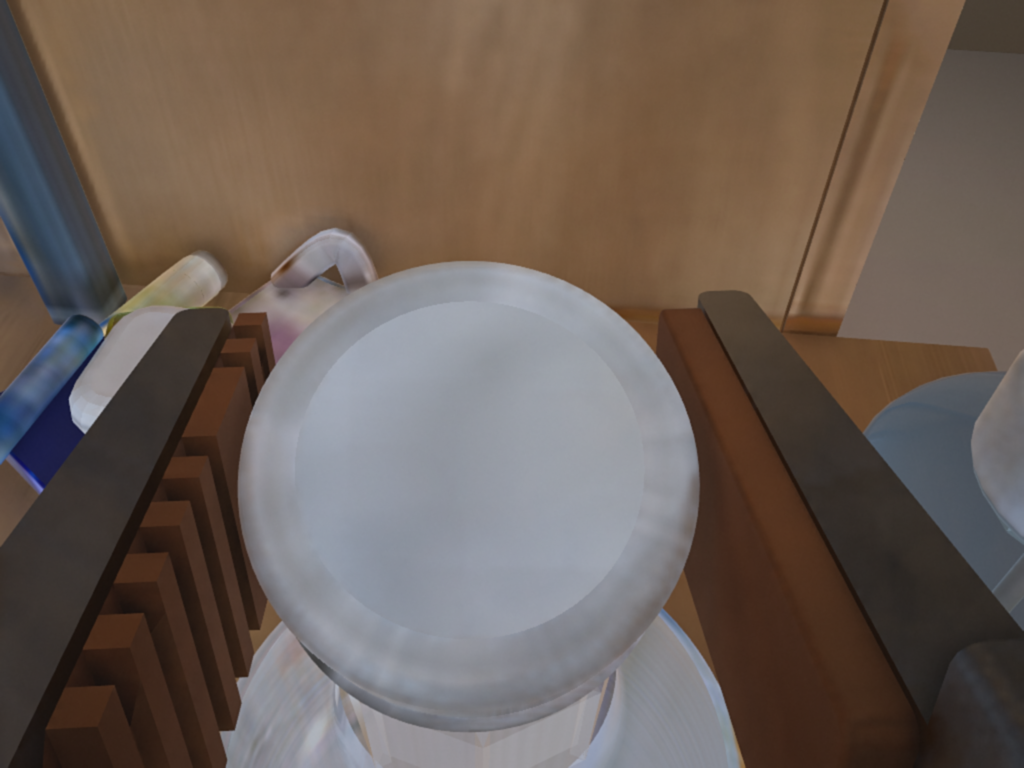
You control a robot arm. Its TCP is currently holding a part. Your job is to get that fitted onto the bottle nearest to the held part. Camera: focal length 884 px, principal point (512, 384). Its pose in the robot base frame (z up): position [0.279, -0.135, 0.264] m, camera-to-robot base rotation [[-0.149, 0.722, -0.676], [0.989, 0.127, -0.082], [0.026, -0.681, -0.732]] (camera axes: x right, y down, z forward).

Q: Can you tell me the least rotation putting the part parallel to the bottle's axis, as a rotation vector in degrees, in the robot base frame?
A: [4, -22, 0]
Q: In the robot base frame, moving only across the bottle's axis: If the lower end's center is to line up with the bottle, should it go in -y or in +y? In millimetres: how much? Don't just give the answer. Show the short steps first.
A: Move right ≈ 0.4 mm, along [-0.18, 0.98, 0.00]
Move away from the camera ≈ -2.8 mm, along [-0.98, -0.18, 0.00]
y: 0.4 × 0.98 + -2.8 × -0.18 = 0.9 mm
Answer: 0.9 mm +y
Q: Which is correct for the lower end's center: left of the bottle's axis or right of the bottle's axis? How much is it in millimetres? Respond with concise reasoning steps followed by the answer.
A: Lower end at (471, 519), bottle at (477, 590)
Gap along the axis ≈ 5.9 mm
Pushed straight on, it lands at (472, 560)
Its miss has a component of 4.7 px left
Scale that way ≈ 12.42 px/mm
Offset = 4.7 / 12.42 = 0.4 mm
Answer: 0.4 mm left
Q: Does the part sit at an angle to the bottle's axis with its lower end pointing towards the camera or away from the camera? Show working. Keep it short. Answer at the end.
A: Lower end at (471, 519)
10 mm back along its center line: (471, 487)
If it were straight, that would be at (470, 436)
The difference has a component of 44.3 px towards the camera
At about 11.77 px/mm, that's 44.3 / 11.77 = 3.8 mm
Its tail end leans asin(3.8 / 10) = 22° that way, so its lower end points away from the camera
Answer: away
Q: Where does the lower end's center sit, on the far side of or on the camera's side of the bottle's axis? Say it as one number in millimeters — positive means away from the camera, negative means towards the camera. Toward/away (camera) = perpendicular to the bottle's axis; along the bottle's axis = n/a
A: 2.8
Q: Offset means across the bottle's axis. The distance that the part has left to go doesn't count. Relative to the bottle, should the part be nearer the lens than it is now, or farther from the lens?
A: Nearer
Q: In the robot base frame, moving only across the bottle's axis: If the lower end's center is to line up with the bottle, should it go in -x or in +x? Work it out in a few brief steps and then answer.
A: Move right ≈ 0.4 mm, along [-0.18, 0.98, 0.00]
Move away from the camera ≈ -2.8 mm, along [-0.98, -0.18, 0.00]
x: 0.4 × -0.18 + -2.8 × -0.98 = 2.7 mm
Answer: +x
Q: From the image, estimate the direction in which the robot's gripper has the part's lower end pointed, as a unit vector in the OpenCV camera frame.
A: [-0.04, 0.35, 0.93]
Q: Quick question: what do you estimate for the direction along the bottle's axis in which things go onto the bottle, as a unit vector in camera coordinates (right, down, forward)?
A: [-0.03, 0.68, 0.73]
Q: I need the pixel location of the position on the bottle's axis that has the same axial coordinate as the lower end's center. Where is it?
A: (476, 550)
